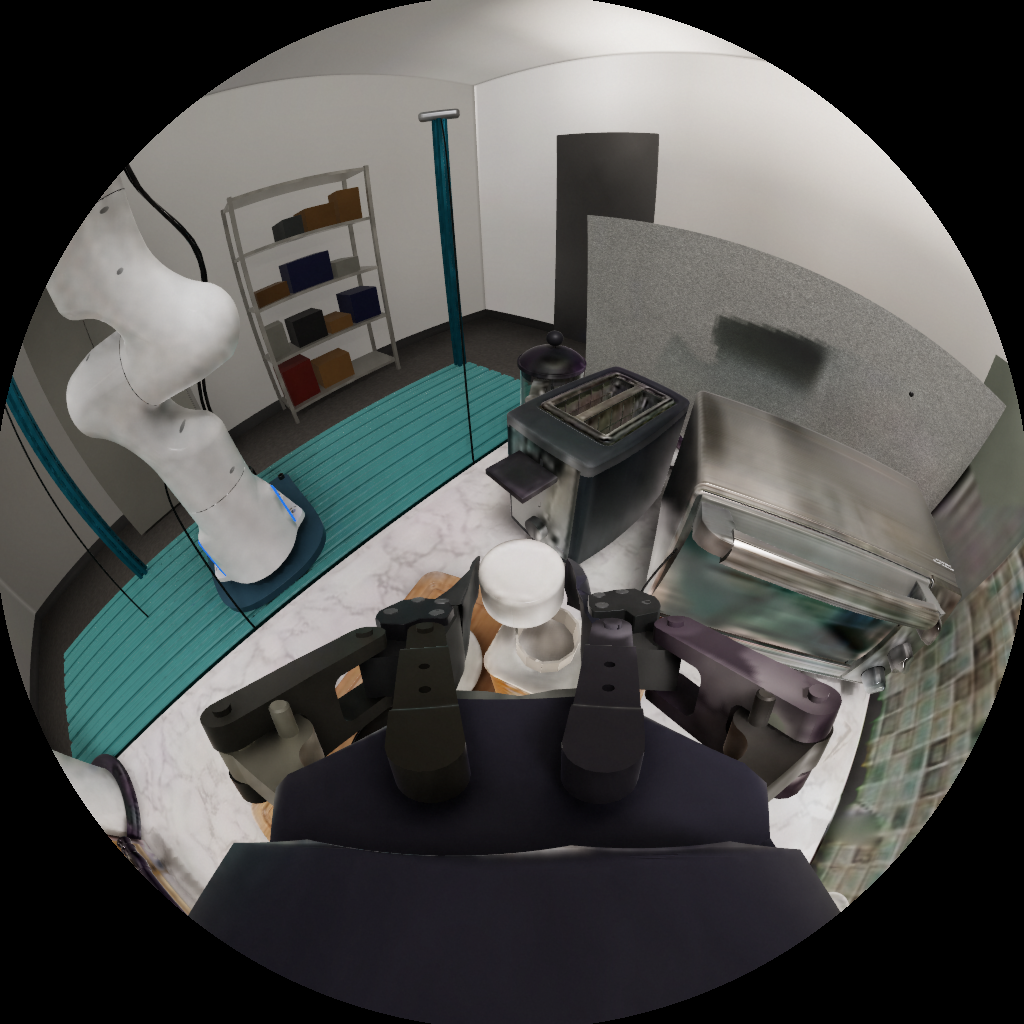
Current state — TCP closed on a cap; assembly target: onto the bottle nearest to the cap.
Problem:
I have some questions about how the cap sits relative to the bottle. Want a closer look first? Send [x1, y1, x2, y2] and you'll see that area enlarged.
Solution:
[390, 540, 590, 740]
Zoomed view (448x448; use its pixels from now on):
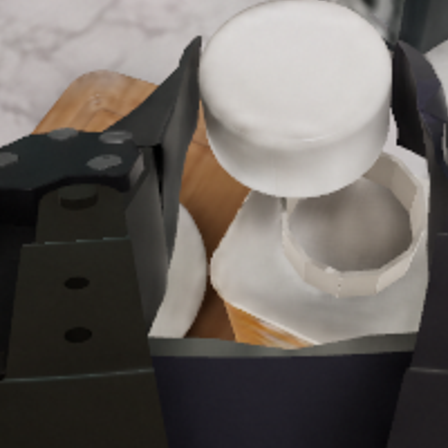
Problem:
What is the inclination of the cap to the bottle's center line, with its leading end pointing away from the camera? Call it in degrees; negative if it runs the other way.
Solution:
-7
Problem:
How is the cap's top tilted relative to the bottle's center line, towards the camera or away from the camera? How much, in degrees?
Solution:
7° away
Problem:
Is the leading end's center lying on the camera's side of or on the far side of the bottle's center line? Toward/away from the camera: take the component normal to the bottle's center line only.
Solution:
Far side
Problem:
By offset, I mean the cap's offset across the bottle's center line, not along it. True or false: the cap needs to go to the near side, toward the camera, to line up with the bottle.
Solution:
True
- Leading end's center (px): (297, 122)
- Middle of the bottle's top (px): (354, 208)
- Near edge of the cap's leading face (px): (289, 200)
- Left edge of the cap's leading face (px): (207, 116)
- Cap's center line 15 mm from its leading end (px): (296, 81)
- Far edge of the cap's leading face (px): (305, 53)
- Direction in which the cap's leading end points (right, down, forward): [0.04, 0.76, 0.65]
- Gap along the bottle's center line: 23.1 mm
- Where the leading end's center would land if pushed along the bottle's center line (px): (297, 165)
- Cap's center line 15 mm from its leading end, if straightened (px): (297, 88)
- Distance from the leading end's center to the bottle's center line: 18.6 mm
